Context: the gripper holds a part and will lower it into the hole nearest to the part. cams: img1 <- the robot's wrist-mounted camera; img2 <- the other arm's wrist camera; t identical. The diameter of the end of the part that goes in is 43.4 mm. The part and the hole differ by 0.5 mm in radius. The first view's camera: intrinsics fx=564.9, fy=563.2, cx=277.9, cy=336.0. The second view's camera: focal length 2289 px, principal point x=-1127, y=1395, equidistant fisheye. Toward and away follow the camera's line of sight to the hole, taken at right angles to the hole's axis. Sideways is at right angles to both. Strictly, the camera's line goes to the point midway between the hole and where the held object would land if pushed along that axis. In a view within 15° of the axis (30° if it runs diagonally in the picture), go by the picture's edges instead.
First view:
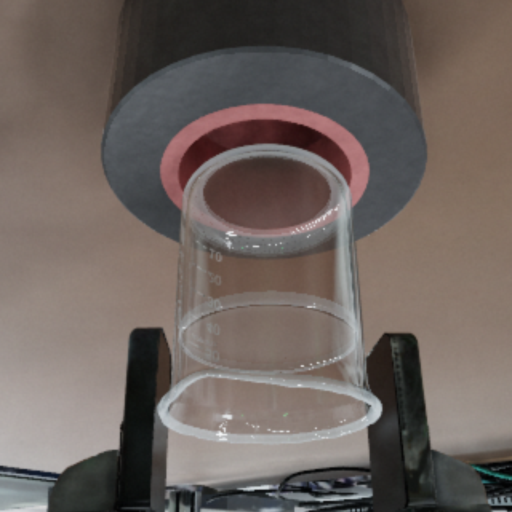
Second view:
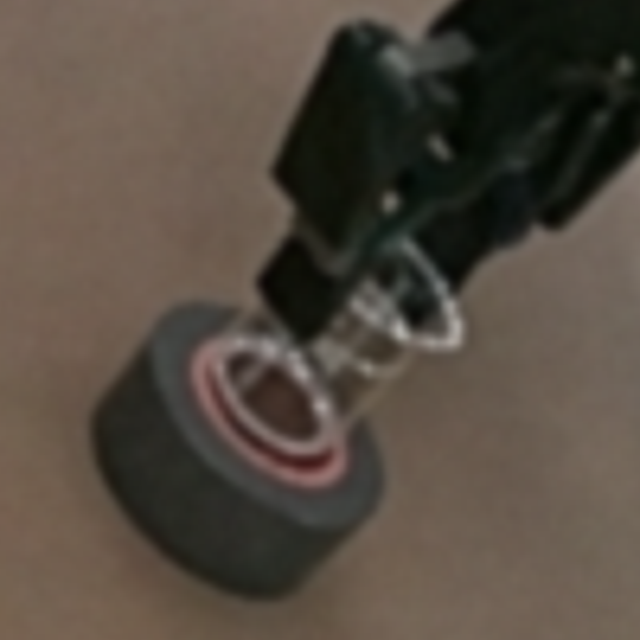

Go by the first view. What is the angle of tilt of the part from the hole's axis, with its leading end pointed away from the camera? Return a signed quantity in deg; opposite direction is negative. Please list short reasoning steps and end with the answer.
Leading end at x=267, y=194
50 mm back along its center line: x=269, y=374
If it were straight, that would be at x=268, y=376
The difference has a component of 1.5 px towards the camera
At about 1.37 px/mm, that's 1.5 / 1.37 = 1.1 mm
Its rear end leans asin(1.1 / 50) = 1° that way, so its leading end points away from the camera
Answer: 1

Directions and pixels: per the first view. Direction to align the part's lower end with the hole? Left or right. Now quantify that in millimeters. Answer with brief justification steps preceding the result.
Leading end at x=267, y=194, hole at x=265, y=181
Gap along the axis ≈ 2.3 mm
Pushed straight in, it lands at x=267, y=186
Its miss has a component of 2.2 px right
Scale that way ≈ 3.84 px/mm
Offset = 2.2 / 3.84 = 0.6 mm
Answer: 0.6 mm left

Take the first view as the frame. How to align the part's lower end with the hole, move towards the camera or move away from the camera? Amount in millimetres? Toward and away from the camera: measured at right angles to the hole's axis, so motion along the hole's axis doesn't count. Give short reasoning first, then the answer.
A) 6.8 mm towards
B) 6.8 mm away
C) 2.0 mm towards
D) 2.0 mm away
The first view: leading end at x=267, y=194, hole at x=265, y=181
The second view: leading end at x=270, y=399, hole at x=271, y=409
Let g be the gap along the axis, d the offset away from the first view's camera, and s the offset to the right in the first view
s ≈ 0.6 mm
In the first view it looks 3.1 mm out along the axis: 0.79 g + 0.61 d = 3.1
In the second view it looks -2.1 mm across the axis (right is positive): -0.95 d - 0.32 s = -2.1
Solving: g = 2.4 mm, d = 2.0 mm
Answer: C

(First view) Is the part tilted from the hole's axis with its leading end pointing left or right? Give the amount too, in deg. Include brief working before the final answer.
Leading end at x=267, y=194
50 mm back along its center line: x=269, y=374
If it were straight, that would be at x=268, y=376
The difference has a component of 0.9 px right
At about 4.41 px/mm, that's 0.9 / 4.41 = 0.2 mm
Its rear end leans asin(0.2 / 50) = 0° that way
Answer: 0°
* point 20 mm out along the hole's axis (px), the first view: x=265, y=248
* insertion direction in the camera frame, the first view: [-0.01, -0.93, 0.38]
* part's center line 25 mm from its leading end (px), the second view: x=315, y=347
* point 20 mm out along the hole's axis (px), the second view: x=306, y=367
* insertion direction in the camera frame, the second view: [-0.06, 0.28, 0.96]
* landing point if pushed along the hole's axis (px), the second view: x=266, y=404
